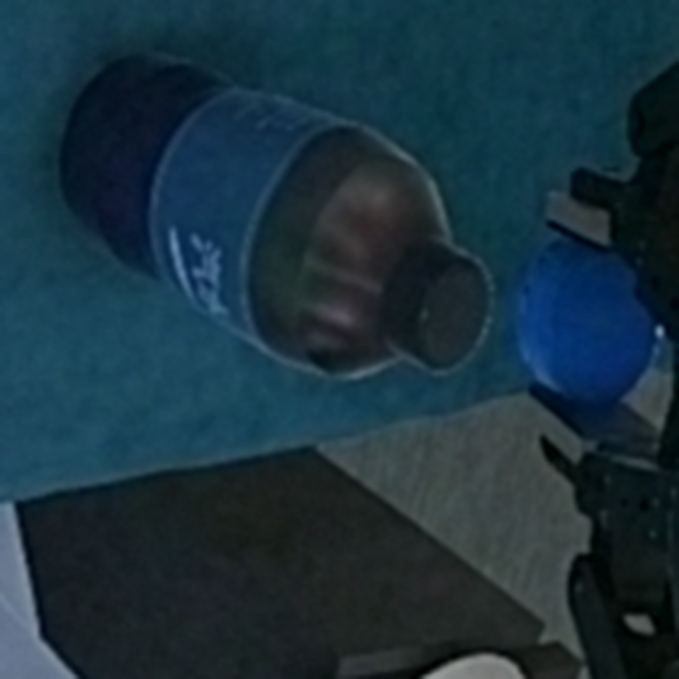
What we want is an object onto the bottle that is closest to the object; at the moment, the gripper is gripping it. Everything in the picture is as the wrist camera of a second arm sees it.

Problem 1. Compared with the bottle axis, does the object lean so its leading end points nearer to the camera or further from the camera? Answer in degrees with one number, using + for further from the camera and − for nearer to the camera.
26
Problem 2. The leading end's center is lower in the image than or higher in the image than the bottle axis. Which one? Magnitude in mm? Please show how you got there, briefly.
Leading end at (579, 311), bottle at (458, 318)
Gap along the axis ≈ 35.5 mm
Pushed straight on, it lands at (473, 255)
Its miss has a component of 62.9 px toward the top of the picture
Scale that way ≈ 4.4 px/mm
Offset = 62.9 / 4.4 = 14.3 mm
So: higher, 14.3 mm
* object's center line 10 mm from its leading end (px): (599, 322)
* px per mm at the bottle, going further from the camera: 2.4
